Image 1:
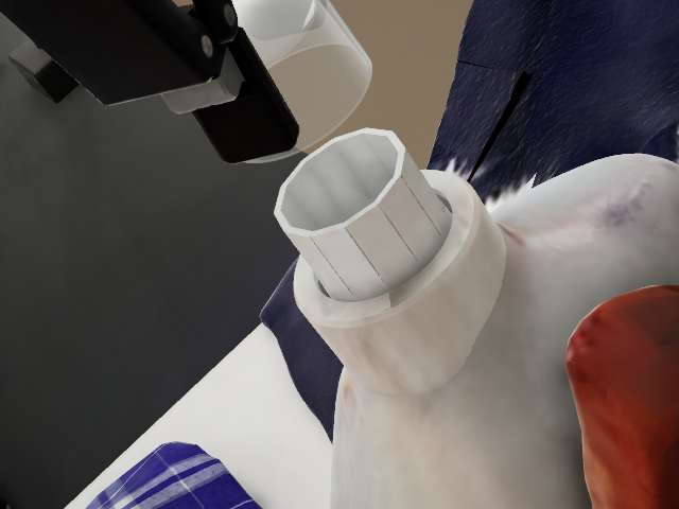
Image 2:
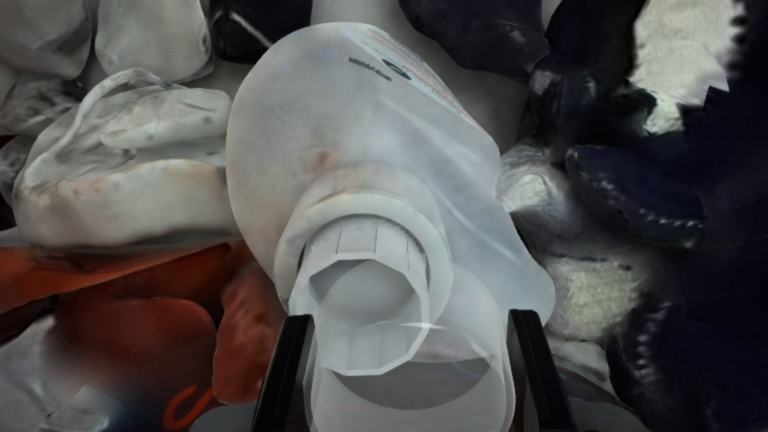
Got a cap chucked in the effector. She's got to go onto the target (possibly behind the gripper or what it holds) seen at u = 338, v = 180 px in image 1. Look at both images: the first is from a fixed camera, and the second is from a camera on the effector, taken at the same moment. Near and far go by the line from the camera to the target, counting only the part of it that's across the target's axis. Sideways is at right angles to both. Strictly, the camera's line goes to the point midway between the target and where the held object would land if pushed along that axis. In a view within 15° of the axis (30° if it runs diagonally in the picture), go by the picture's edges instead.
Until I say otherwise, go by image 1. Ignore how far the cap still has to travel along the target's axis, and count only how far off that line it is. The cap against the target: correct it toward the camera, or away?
toward the camera
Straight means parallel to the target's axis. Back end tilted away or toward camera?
toward
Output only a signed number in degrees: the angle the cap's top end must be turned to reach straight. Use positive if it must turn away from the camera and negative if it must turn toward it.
2
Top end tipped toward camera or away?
toward
